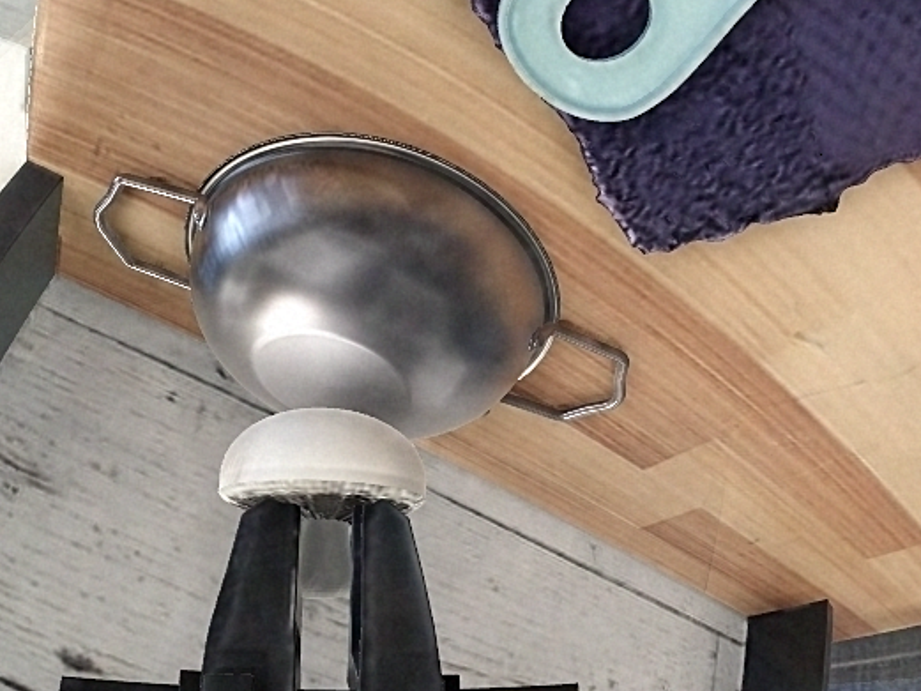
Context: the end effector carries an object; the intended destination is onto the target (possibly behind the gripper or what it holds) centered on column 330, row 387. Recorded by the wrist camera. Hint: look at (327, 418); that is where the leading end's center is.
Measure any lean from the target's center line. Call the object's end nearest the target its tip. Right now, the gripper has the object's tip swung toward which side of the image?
Left
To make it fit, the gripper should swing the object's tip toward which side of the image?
Right
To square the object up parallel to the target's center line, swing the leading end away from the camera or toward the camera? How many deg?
Away, 12.4°
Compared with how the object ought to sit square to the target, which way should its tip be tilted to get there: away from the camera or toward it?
Away from the camera
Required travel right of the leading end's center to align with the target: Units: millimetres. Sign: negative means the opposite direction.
-1.8
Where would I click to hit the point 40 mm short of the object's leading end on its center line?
(317, 598)
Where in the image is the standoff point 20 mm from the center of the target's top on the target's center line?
(304, 461)
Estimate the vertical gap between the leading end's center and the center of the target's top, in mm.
8.2 mm
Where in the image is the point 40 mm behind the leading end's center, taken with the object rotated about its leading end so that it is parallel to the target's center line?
(271, 584)
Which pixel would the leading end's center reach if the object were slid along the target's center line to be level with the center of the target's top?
(338, 388)
